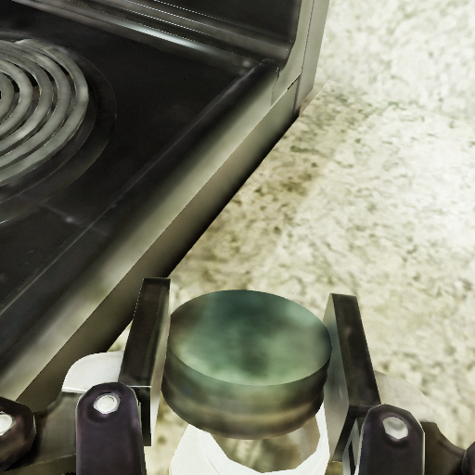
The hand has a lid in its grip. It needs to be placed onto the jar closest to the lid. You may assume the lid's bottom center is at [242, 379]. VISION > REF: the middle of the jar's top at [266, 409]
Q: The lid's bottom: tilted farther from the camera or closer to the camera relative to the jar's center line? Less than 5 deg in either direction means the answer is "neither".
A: Closer
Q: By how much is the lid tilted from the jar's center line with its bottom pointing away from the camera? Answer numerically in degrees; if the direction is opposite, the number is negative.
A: -24
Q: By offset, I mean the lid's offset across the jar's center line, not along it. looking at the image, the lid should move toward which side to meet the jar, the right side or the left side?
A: the right side
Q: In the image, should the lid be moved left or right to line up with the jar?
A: Right
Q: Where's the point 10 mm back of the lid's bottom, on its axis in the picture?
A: [246, 347]
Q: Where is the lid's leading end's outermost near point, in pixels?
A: [225, 438]
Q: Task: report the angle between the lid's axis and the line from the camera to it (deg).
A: 53
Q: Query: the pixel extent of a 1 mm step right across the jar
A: 3.4
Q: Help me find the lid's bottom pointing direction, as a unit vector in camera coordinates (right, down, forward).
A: [-0.09, 0.92, 0.38]
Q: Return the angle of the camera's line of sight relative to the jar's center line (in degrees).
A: 26
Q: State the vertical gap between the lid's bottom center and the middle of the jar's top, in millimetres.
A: 16.8
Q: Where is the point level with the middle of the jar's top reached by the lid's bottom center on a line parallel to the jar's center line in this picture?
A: [238, 406]
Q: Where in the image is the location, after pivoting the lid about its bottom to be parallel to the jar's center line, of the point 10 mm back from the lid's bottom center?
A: [245, 360]
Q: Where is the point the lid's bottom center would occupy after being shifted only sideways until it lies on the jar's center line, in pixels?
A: [272, 381]
